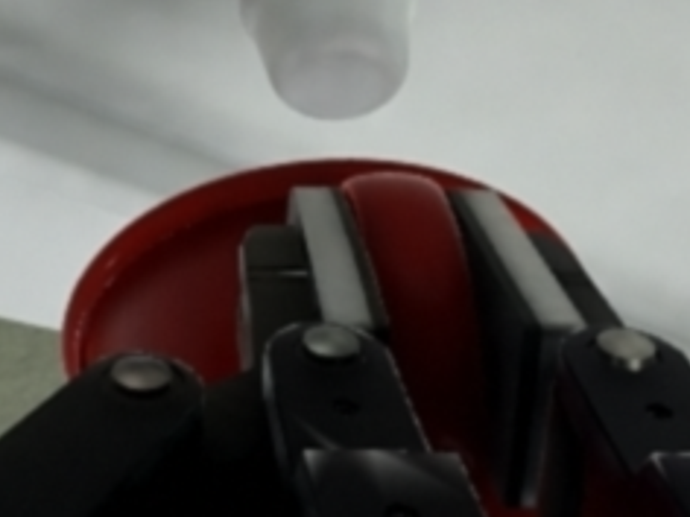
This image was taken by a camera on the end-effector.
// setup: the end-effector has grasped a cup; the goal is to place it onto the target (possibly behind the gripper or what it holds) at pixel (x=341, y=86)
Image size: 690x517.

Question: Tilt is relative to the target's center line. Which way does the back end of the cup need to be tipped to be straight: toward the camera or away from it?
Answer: The back end needs to be tipped away from the camera.

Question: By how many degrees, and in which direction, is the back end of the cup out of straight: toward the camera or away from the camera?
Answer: 7°, toward the camera

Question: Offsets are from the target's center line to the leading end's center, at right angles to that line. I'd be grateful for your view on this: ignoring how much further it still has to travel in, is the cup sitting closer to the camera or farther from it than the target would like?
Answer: farther

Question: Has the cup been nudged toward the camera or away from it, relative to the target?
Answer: Away from it

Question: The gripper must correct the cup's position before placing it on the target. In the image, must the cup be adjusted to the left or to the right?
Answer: To the right
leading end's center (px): (322, 336)
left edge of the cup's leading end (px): (70, 363)
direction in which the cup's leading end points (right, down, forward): [0.01, -0.60, 0.80]
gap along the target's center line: 51.5 mm
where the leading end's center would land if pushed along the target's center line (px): (296, 113)
